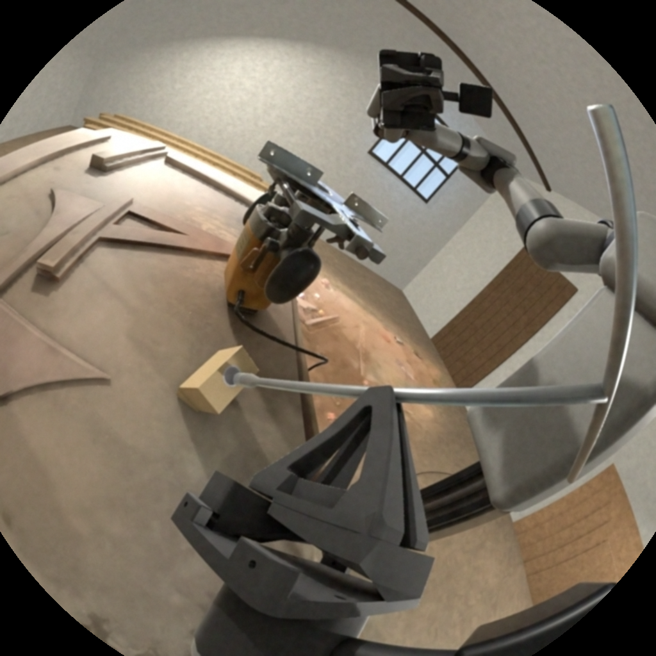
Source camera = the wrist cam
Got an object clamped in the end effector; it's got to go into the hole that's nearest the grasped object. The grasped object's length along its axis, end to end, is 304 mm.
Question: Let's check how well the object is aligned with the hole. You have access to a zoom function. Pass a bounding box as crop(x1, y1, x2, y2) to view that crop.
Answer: crop(190, 330, 290, 430)
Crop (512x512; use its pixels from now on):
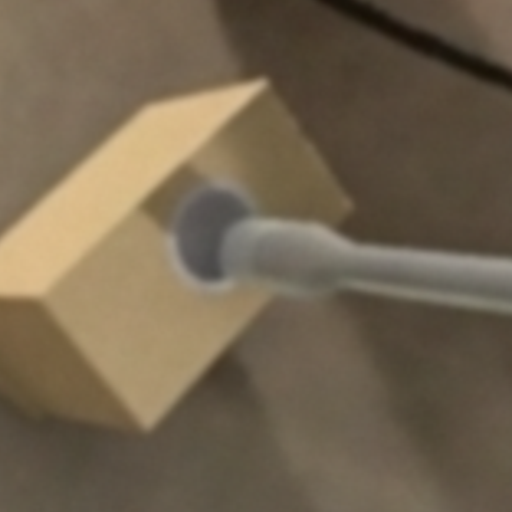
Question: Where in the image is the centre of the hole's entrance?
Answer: (215, 235)
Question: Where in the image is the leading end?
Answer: (248, 252)
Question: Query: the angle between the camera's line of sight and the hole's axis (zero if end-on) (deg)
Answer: 31°
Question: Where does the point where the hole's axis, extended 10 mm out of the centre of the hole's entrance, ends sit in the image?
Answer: (240, 233)
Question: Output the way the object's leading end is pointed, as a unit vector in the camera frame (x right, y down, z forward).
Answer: [-0.68, 0.13, 0.72]
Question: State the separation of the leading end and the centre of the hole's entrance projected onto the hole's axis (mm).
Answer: 2.3 mm
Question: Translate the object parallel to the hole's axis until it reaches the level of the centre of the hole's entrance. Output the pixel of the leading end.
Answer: (242, 252)
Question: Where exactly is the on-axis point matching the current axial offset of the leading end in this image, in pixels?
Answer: (221, 235)
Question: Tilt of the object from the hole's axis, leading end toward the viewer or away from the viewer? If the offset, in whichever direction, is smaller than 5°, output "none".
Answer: Away
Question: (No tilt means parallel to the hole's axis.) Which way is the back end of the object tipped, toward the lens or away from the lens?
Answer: Toward the lens
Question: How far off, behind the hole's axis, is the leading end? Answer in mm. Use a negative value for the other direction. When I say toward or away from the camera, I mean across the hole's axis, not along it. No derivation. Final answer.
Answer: +6.5
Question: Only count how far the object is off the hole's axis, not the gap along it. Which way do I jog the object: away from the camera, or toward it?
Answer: toward
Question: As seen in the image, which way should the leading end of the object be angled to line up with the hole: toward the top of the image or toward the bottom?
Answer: bottom
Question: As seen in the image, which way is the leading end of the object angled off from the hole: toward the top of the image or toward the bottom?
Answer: top
